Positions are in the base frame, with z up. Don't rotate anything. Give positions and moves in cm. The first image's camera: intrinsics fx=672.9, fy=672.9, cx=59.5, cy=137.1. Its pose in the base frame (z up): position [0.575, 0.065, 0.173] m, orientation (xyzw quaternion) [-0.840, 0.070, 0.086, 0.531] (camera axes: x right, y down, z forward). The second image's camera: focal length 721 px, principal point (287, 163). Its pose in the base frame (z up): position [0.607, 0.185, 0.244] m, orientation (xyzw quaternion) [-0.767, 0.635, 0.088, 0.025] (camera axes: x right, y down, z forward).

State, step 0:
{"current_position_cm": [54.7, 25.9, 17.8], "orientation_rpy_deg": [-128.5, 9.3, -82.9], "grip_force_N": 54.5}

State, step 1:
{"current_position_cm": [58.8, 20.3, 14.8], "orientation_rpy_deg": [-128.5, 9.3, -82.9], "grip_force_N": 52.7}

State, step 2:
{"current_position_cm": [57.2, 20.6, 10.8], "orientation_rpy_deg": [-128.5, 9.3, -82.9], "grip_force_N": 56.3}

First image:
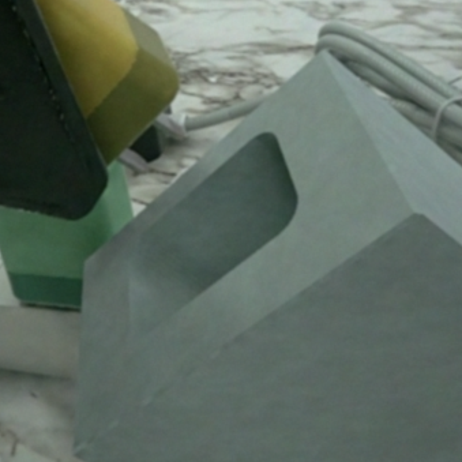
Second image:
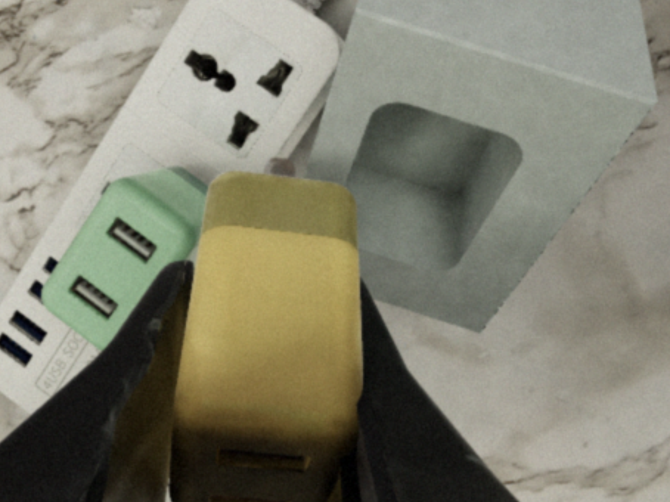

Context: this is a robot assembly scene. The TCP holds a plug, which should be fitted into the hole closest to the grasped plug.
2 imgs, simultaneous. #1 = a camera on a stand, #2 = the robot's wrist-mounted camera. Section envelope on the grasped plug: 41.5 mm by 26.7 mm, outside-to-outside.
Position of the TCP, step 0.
[54.7, 25.9, 17.8]

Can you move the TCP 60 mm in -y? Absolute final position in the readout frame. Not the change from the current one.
[57.2, 14.6, 10.8]

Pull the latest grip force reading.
56.3 N
